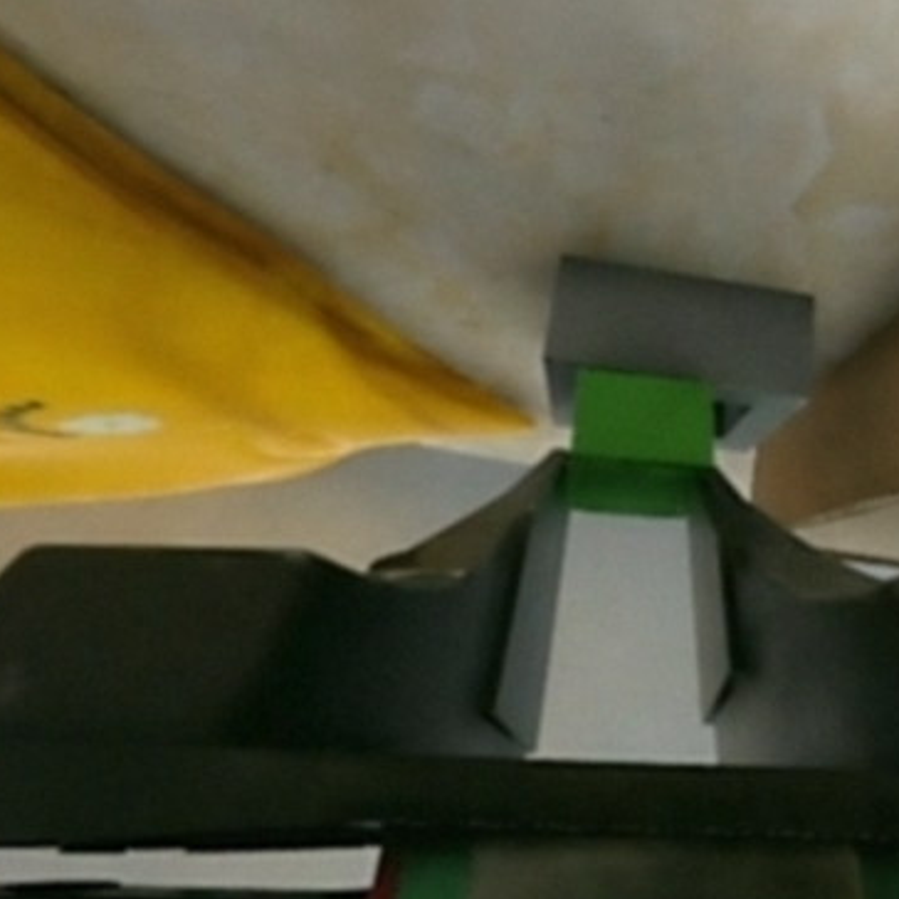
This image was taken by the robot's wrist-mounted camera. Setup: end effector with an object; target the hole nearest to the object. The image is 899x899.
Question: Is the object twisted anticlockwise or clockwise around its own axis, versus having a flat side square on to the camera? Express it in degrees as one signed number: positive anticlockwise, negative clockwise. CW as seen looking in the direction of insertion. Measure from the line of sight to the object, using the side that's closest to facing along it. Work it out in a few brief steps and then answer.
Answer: Across its leading end, its midline runs from (574, 405) to (695, 418)
Square to the camera, that would run from (574, 410) to (696, 413)
So it's rolled about 8° clockwise
Final answer: -8
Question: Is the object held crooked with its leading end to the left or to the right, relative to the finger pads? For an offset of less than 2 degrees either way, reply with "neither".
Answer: neither
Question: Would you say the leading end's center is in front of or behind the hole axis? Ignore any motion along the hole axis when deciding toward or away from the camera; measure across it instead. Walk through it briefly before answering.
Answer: Leading end at (635, 412), hole at (680, 416)
Gap along the axis ≈ 5.9 mm
Pushed straight in, it lands at (638, 390)
Its miss has a component of 20.6 px toward the viewer
Scale that way ≈ 1.23 px/mm
Offset = 20.6 / 1.23 = 16.7 mm
Final answer: in front
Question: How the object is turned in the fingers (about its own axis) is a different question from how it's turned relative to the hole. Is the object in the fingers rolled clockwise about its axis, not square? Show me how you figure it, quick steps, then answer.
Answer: Across its leading end, its midline runs from (574, 405) to (695, 418)
Square in the fingers, that would run from (575, 410) to (696, 413)
So it's rolled about 9° clockwise
Final answer: yes
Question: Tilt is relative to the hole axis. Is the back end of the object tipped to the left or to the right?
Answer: right
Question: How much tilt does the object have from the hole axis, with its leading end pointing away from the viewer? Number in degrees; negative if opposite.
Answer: 14
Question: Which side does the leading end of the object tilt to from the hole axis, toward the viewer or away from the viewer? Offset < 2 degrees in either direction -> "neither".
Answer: away
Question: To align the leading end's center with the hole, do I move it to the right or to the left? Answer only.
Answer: right
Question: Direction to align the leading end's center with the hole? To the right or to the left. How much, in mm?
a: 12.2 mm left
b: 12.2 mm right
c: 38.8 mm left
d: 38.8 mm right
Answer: b
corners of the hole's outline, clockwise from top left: (627, 387), (754, 406), (722, 440), (618, 424)
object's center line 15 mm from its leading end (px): (634, 463)
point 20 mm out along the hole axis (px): (673, 483)
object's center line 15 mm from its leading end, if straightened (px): (628, 467)
